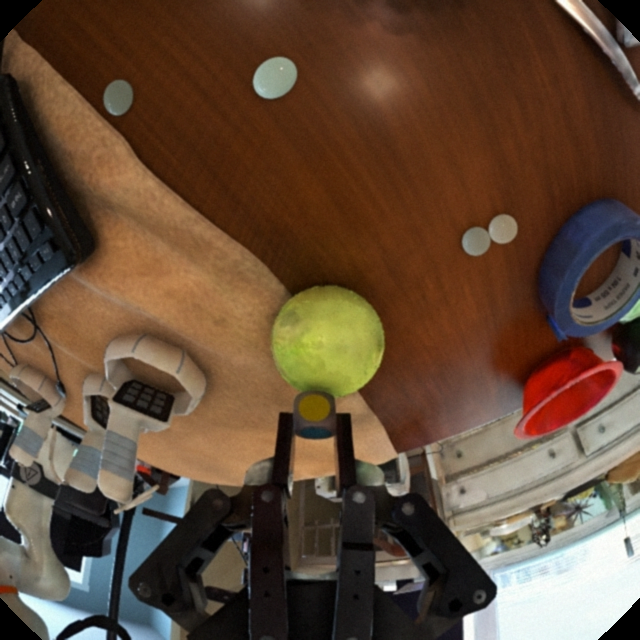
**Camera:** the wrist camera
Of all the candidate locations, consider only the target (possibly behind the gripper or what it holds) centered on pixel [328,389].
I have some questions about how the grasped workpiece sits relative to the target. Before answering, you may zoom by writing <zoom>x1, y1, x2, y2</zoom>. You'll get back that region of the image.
<zoom>270, 360, 370, 460</zoom>
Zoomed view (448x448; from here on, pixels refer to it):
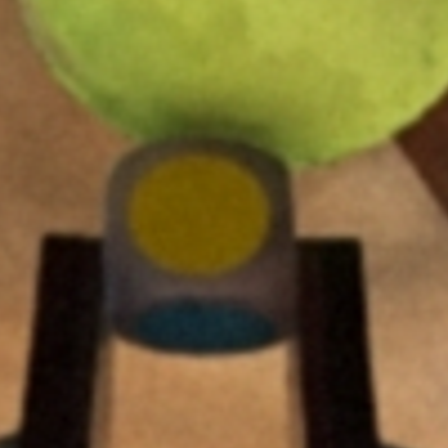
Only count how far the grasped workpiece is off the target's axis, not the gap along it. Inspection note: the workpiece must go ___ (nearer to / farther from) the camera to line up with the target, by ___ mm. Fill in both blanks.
Nearer to, 4 mm
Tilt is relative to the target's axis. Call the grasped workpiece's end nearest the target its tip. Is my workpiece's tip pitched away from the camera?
No.
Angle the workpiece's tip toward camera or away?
away
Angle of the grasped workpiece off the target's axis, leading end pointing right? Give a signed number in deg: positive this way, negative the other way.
0
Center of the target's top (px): [260, 131]
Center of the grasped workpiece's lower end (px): [201, 174]
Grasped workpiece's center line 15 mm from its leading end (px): [200, 294]
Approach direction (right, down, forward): [0.00, -0.69, 0.73]
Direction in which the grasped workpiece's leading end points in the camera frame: [0.00, -0.73, 0.69]
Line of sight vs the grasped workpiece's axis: 62 deg
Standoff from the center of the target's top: 3 mm
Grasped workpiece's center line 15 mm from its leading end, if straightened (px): [199, 291]
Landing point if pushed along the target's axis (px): [201, 151]
